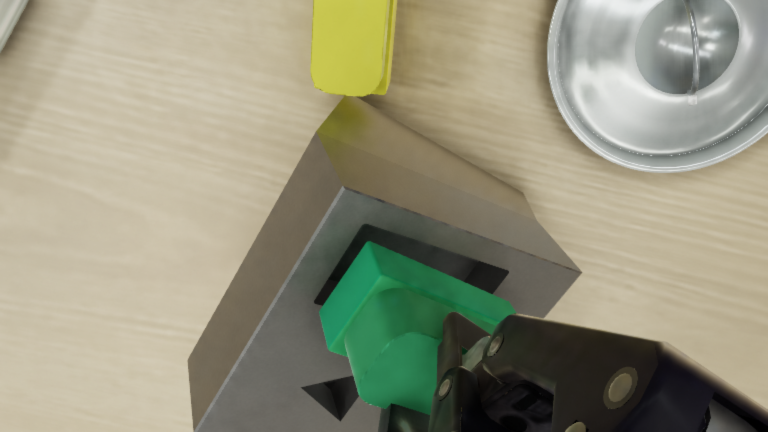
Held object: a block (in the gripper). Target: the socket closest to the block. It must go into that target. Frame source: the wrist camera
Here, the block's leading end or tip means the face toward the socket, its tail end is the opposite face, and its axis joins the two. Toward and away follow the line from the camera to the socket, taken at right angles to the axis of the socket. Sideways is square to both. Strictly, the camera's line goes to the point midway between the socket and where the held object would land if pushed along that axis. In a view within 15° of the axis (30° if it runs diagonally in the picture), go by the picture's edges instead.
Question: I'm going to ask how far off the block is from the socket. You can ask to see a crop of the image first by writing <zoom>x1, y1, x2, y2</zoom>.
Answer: <zoom>270, 30, 650, 410</zoom>
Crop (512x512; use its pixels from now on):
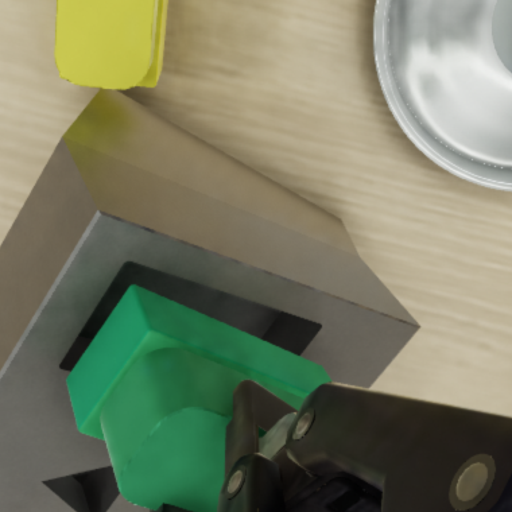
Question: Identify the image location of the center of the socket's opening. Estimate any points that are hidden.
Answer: [197, 345]
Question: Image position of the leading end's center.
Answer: [200, 373]
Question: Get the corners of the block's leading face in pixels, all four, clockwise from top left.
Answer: [132, 282], [325, 367], [257, 449], [63, 381]
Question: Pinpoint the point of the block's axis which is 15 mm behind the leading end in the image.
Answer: [218, 412]
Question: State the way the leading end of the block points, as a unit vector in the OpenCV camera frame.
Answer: [-0.24, -0.50, 0.83]
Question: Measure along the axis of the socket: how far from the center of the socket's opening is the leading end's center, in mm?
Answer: 10 mm
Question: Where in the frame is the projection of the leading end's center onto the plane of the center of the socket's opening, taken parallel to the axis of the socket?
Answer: [187, 349]
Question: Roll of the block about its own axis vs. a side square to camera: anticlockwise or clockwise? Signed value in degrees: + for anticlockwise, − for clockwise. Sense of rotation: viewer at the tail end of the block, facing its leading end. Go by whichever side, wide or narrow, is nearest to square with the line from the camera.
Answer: 35.5
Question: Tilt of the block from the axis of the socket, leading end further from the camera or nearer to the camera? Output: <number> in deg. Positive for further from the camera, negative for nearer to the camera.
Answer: 6.0
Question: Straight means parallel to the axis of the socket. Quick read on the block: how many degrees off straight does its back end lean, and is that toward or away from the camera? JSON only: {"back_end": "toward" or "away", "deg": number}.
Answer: {"back_end": "toward", "deg": 6.0}
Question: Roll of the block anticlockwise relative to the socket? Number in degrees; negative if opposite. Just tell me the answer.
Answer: -3.0
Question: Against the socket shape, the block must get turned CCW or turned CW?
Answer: CCW
